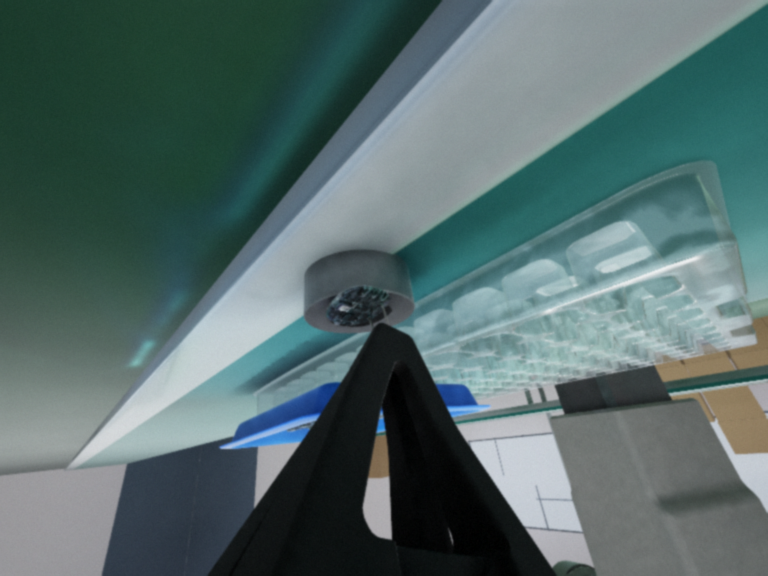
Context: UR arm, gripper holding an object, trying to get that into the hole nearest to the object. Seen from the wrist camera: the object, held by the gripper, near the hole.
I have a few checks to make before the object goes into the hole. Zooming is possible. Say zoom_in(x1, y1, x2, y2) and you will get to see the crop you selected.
zoom_in(290, 180, 450, 340)
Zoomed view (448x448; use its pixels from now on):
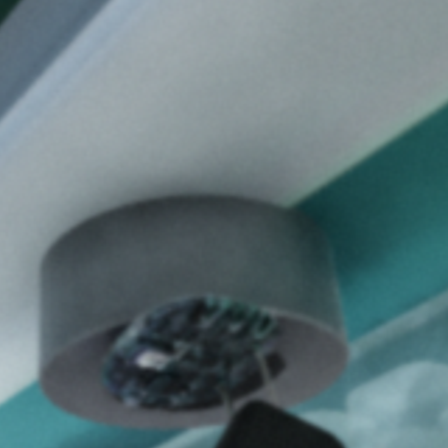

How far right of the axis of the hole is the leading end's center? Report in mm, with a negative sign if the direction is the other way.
-1

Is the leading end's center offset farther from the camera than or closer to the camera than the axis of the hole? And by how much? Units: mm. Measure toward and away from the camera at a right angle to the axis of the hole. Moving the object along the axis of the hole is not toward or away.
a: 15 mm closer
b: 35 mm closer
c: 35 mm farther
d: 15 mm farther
a

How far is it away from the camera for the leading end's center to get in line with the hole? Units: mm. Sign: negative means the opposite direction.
15

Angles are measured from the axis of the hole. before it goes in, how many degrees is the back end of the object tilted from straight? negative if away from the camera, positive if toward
+8°

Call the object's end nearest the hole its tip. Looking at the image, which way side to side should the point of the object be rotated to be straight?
Right
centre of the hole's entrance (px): (197, 379)
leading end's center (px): (189, 350)
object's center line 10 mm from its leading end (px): (202, 417)
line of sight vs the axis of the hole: 68°
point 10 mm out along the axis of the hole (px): (202, 444)
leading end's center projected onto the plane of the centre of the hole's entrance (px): (188, 336)
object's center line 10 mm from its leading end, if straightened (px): (195, 423)
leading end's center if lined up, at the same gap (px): (198, 392)
